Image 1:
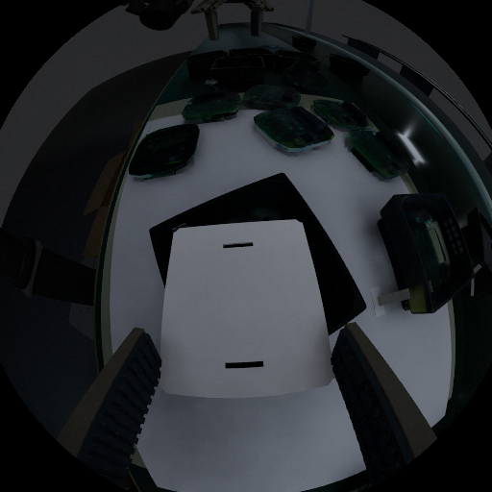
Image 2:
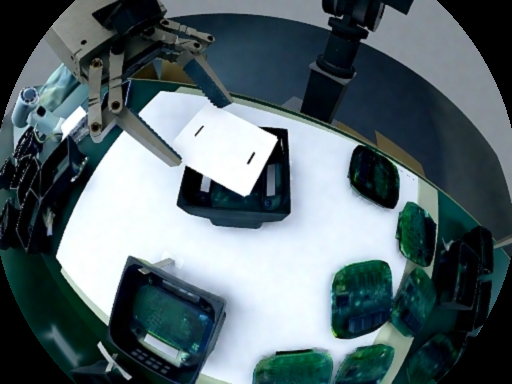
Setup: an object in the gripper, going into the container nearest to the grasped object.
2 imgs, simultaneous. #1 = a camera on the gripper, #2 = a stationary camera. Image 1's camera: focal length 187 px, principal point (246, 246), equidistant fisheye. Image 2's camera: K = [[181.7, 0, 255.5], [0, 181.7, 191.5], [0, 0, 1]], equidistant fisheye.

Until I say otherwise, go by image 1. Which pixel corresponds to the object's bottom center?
(240, 300)

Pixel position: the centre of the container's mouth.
(252, 269)

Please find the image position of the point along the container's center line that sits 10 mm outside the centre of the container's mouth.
(252, 264)

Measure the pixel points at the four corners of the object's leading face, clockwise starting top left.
(173, 240), (303, 231), (332, 368), (161, 376)

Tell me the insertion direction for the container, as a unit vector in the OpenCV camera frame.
[0.03, 0.34, 0.94]

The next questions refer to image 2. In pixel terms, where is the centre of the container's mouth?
(236, 161)

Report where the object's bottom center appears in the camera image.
(224, 144)

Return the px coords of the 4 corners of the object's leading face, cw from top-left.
(213, 105), (272, 135), (239, 194), (170, 156)

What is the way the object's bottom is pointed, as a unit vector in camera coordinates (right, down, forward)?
[-0.23, 0.30, 0.93]

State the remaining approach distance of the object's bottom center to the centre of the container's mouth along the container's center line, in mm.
9.7 mm

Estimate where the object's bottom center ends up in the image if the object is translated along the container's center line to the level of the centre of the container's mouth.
(225, 150)

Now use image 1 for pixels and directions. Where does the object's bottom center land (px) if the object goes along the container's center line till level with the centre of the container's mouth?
(241, 301)

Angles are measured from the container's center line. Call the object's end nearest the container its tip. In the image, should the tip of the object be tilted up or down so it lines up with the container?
up

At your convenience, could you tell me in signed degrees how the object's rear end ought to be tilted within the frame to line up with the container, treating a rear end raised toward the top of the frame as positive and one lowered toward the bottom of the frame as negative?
-13°

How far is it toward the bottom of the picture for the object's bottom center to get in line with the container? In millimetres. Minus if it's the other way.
-15.1

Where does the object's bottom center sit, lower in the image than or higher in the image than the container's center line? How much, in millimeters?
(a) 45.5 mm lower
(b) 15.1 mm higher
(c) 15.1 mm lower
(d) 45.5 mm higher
c

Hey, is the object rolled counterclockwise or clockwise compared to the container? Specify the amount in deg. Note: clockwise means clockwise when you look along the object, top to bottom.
22° clockwise

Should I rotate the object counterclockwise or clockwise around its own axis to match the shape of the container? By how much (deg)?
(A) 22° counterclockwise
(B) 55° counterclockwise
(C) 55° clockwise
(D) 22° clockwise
A

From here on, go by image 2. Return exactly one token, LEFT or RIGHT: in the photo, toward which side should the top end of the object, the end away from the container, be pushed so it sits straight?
LEFT

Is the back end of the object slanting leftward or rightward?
It slants rightward.
